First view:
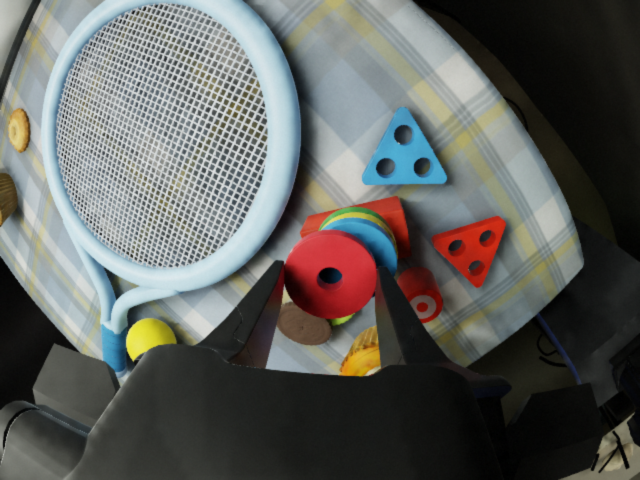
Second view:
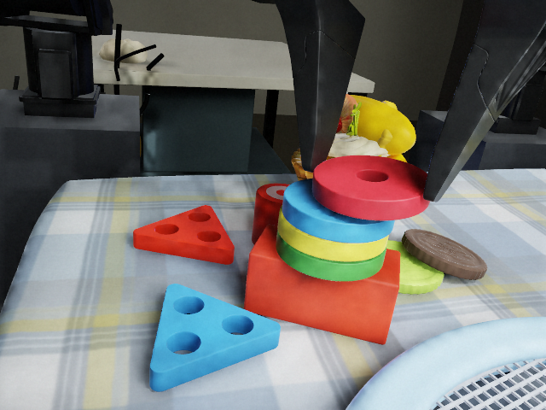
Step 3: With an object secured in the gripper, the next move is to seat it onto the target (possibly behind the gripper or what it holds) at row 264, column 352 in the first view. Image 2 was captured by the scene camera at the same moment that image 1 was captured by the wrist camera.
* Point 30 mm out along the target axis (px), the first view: [350, 299]
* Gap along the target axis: 4.0 mm
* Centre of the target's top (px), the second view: [340, 198]
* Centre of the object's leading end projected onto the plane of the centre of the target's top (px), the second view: [367, 203]
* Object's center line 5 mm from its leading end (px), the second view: [371, 182]
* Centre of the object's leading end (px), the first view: [330, 272]
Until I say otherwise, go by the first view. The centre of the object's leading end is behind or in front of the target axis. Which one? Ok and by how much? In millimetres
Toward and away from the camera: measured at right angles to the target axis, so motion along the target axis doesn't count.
3.6 mm behind
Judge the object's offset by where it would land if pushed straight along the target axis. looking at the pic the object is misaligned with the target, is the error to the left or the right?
to the left
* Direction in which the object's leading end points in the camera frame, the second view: [-0.02, 0.90, 0.44]
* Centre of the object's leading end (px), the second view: [369, 194]
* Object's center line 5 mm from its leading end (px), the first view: [330, 276]
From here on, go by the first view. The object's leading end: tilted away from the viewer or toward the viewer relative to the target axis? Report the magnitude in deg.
5 degrees away
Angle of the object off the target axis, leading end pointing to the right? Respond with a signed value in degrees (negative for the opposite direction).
-3
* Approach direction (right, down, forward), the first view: [0.12, -0.39, 0.91]
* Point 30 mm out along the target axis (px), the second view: [353, 122]
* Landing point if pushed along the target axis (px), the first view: [331, 268]
